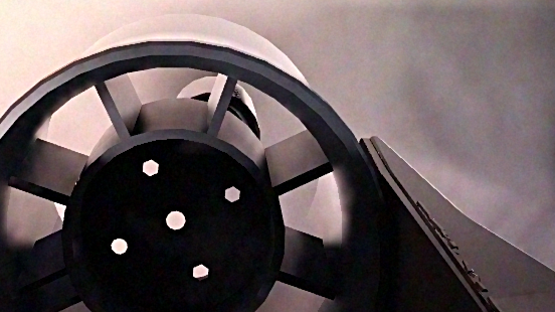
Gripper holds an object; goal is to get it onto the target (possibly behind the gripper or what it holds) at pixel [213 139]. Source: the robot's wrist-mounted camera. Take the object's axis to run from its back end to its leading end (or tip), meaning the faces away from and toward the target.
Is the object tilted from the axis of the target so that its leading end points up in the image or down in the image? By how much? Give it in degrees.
Up, 1°

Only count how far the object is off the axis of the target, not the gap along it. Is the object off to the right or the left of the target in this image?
The left

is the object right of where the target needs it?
no

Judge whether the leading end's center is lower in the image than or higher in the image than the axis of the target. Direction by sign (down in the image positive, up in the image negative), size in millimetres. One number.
+1.2

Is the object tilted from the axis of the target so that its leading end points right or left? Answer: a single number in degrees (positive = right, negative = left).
0
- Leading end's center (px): (183, 157)
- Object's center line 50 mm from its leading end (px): (170, 262)
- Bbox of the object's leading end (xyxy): [38, 13, 327, 298]
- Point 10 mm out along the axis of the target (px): (214, 152)
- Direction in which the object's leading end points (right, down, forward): [-0.01, -0.08, 1.00]
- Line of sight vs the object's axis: 15°

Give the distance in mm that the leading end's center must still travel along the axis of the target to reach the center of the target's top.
Can't tell exactly when looking along the axis: roughly 1 to 20 mm. A side view would settle it.
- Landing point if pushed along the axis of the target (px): (184, 145)
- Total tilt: 1°
